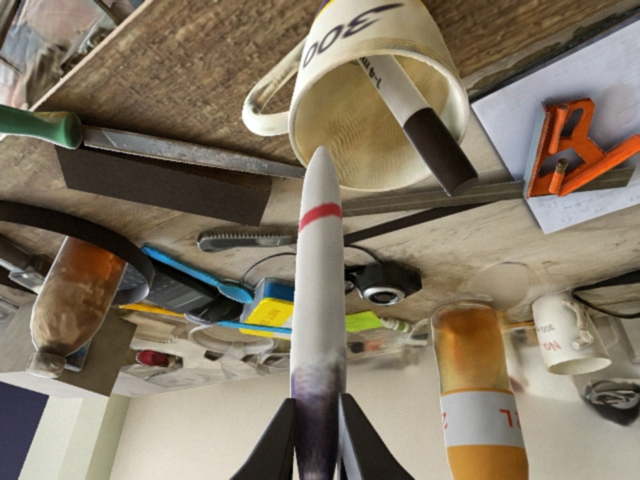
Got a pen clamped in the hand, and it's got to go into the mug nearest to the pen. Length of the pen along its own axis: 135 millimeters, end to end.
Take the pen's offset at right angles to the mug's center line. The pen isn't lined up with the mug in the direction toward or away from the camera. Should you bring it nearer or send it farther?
Farther
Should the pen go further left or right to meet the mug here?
right
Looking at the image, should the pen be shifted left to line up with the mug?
No
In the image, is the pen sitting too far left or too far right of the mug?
Left
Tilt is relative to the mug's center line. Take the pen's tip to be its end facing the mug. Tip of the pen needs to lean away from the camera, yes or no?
No
